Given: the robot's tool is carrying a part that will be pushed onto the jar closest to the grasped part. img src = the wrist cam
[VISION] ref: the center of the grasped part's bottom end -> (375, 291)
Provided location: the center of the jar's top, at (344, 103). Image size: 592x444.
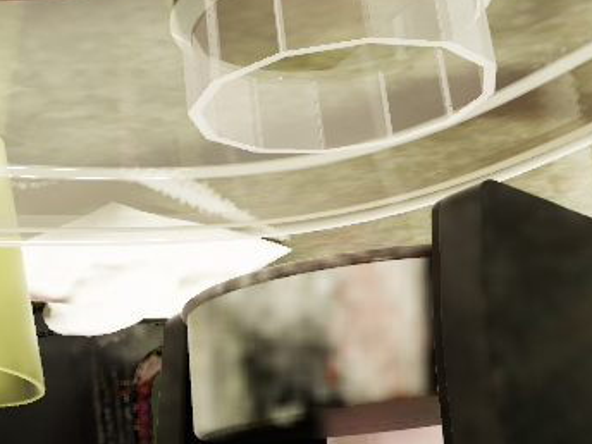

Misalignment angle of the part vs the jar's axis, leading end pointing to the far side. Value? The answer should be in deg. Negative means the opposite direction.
1

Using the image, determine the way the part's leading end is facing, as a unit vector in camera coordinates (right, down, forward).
[-0.10, -0.92, 0.38]

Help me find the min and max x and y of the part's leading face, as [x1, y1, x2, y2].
[181, 240, 571, 329]

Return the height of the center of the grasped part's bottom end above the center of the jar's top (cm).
2.27 cm

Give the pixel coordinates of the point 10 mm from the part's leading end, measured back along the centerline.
(387, 380)

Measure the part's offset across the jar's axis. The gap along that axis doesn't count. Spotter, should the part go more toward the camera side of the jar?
Yes

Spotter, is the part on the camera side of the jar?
No

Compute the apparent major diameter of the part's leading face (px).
393 px

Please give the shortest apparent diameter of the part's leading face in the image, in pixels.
76 px

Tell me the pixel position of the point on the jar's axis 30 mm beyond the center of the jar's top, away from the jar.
(379, 354)

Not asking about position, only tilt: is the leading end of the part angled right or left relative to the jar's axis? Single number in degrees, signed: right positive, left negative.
1

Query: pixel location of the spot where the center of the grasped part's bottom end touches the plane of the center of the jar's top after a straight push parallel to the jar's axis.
(349, 108)

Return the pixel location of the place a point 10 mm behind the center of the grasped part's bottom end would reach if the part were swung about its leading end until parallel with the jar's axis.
(388, 380)
